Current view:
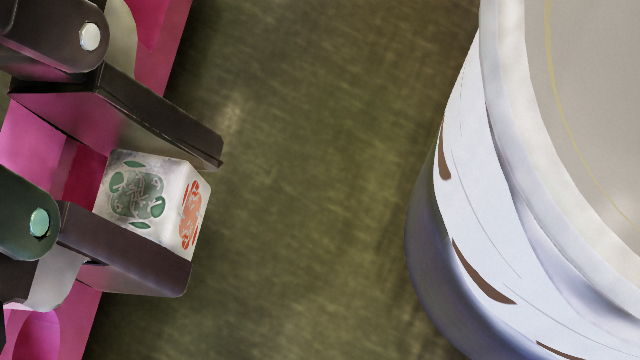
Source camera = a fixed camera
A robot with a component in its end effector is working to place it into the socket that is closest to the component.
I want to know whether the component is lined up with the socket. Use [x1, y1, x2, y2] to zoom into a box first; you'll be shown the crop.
[0, 0, 320, 320]
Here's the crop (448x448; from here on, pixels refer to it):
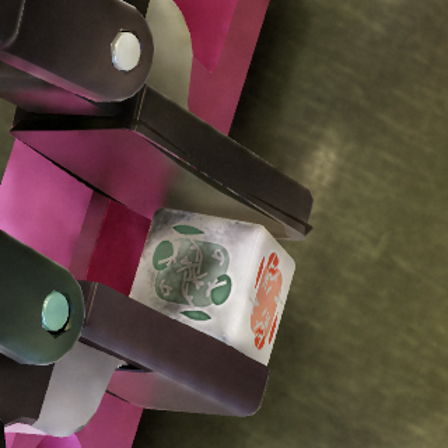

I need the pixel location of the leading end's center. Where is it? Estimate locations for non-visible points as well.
(155, 280)

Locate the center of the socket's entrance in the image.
(130, 238)

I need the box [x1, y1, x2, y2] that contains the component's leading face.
[118, 202, 191, 356]

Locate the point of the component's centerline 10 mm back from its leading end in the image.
(227, 295)

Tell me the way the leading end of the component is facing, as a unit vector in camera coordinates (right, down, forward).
[-0.94, -0.18, 0.28]

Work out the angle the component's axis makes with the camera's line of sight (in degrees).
69

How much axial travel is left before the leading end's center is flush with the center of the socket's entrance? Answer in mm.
8.5 mm

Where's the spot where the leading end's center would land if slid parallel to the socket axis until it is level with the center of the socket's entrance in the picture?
(97, 269)

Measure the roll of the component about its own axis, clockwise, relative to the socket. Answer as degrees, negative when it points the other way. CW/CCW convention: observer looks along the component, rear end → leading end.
0

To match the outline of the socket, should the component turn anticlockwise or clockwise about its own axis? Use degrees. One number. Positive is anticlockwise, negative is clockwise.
0

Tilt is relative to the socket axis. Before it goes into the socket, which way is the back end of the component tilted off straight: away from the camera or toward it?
The back end is tilted 5° away from the camera.

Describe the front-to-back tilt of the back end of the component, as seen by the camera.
Leaning away from the camera

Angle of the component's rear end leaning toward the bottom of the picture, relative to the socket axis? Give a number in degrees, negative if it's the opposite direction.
0

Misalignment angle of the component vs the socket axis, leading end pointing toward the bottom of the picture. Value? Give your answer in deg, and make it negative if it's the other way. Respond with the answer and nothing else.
0

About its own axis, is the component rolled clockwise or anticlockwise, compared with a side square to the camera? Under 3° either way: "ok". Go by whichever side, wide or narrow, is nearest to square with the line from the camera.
Clockwise

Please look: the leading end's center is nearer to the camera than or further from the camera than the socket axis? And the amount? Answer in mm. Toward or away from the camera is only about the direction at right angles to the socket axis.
7.5 mm nearer

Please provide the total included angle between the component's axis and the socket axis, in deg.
5
